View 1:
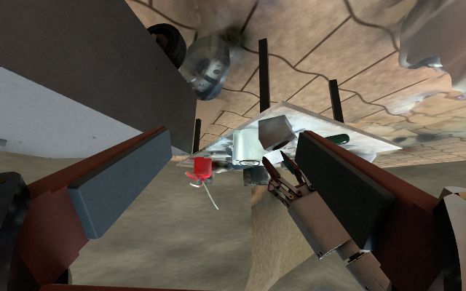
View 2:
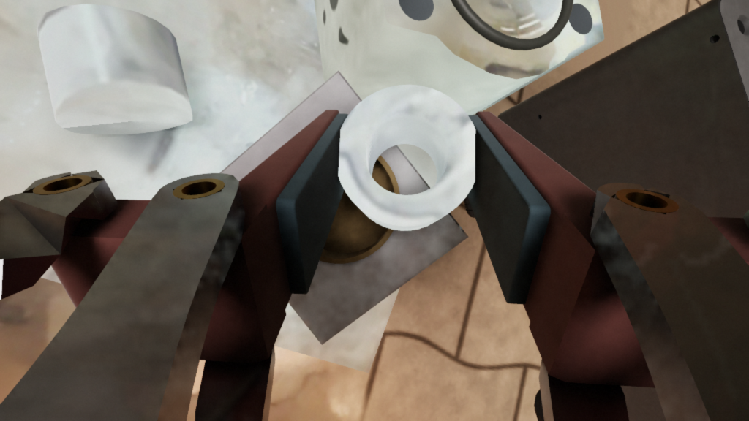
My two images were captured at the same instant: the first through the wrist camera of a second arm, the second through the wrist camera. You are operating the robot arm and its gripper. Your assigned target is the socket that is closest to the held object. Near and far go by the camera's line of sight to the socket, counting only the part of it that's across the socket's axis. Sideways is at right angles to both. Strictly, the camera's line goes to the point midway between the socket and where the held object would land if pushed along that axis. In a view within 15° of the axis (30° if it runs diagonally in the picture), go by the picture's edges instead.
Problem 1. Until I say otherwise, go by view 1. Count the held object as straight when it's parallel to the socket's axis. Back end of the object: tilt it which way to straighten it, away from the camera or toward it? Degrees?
Toward the camera, 9.0°

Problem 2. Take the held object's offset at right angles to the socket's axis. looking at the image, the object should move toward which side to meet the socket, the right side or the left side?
the right side

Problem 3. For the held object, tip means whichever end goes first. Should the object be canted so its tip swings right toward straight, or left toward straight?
Left
